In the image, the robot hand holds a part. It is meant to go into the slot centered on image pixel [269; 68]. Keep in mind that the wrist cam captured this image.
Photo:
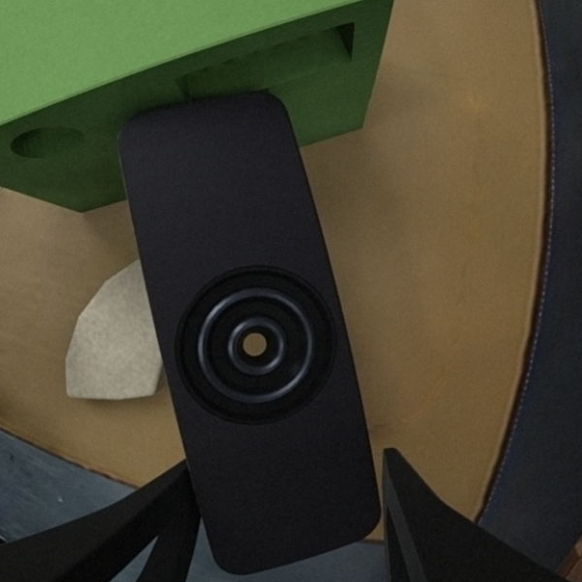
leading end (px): (196, 112)
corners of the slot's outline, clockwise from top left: (171, 79), (356, 20), (351, 61), (194, 110)
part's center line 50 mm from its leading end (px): (240, 295)
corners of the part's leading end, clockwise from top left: (124, 112), (267, 84), (255, 113), (132, 138)
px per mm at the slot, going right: 3.9
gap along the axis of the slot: 2.0 mm
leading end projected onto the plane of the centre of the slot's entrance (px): (194, 106)
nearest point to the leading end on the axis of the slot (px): (271, 75)
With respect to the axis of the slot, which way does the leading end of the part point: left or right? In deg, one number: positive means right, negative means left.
1
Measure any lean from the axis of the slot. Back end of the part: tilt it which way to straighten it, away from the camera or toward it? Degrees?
Toward the camera, 2°
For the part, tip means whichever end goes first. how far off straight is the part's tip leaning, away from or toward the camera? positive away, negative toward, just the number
-2°
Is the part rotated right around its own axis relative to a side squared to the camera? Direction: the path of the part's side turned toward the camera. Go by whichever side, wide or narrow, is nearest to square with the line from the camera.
yes
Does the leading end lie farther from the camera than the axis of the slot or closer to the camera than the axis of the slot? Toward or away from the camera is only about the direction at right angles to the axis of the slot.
farther
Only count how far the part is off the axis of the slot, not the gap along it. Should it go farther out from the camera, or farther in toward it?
Farther in toward the camera, 9.3 mm.
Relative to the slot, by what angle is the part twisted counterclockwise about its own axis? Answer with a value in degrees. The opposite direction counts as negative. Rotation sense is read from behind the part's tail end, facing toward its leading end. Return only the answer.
-16
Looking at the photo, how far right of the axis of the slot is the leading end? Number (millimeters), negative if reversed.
-21.9
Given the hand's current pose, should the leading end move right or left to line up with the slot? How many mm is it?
right, 21.9 mm
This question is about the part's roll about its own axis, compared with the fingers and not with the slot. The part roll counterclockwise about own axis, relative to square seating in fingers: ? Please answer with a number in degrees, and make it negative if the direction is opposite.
-19
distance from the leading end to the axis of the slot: 23.8 mm
